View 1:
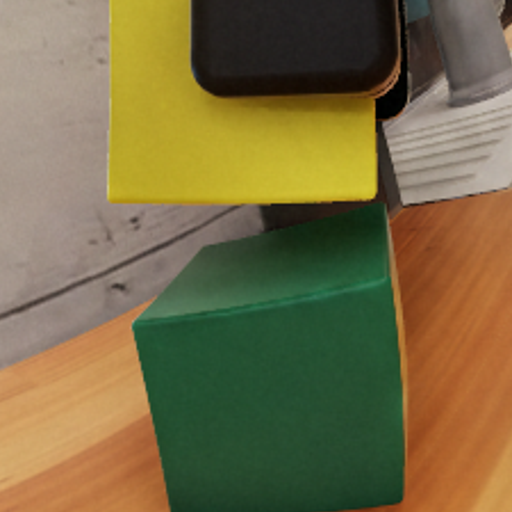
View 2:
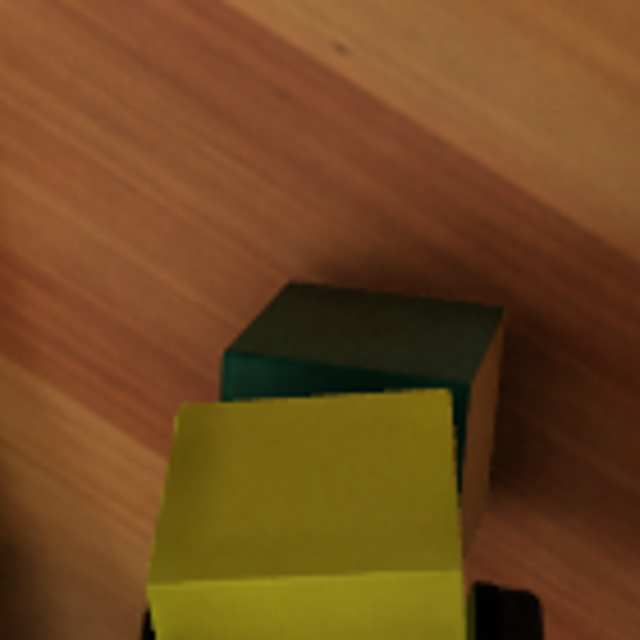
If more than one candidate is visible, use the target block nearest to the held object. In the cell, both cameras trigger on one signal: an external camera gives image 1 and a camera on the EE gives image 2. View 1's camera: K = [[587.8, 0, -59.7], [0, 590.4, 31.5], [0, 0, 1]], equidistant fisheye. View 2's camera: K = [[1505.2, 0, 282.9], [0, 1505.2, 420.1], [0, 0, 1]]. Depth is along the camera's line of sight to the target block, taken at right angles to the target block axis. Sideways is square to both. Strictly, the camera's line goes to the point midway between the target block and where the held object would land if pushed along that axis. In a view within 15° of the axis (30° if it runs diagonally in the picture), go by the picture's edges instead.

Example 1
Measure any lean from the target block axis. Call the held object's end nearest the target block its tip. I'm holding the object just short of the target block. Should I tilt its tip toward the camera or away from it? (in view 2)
Away from the camera.
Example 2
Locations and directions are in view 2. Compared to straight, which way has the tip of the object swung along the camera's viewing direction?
Toward the camera
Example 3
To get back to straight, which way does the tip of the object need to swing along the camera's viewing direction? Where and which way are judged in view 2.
Away from the camera
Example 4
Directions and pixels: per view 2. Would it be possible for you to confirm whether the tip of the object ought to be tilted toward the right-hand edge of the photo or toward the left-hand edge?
It ought to be tilted toward the right-hand edge.
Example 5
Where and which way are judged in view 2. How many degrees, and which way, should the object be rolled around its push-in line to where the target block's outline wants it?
6° clockwise.
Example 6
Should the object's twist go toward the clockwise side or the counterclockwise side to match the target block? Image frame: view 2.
clockwise
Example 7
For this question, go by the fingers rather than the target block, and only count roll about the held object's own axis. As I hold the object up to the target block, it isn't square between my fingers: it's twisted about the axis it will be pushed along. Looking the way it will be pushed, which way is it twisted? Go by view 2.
Counterclockwise
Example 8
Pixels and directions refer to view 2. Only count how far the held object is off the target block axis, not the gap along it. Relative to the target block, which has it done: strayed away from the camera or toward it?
toward
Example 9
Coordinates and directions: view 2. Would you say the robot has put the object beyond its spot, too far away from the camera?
No
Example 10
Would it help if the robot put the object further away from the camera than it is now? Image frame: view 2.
Yes
